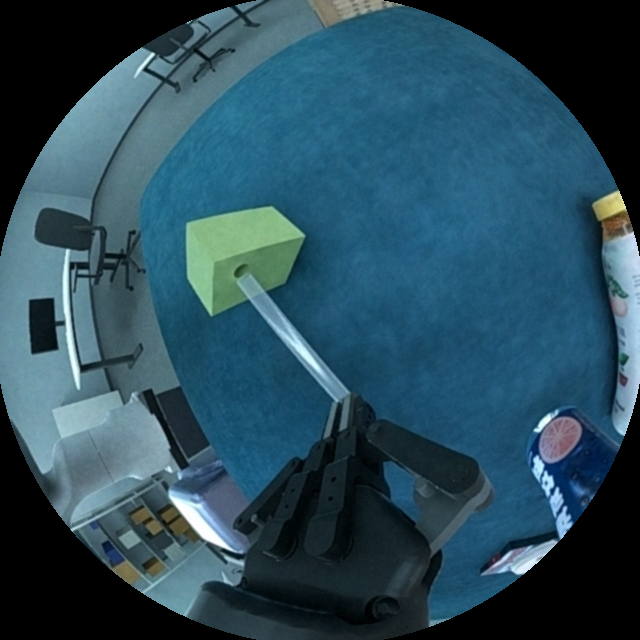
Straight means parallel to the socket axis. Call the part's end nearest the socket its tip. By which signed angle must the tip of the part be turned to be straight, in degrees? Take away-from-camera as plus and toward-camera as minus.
+13.6°

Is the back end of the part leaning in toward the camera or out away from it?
away

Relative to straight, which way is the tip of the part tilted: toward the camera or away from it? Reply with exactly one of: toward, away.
toward

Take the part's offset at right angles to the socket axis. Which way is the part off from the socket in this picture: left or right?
left

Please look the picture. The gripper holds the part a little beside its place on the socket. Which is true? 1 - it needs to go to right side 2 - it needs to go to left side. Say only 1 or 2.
1

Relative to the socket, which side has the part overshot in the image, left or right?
Left

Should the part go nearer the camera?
Yes

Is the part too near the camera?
No
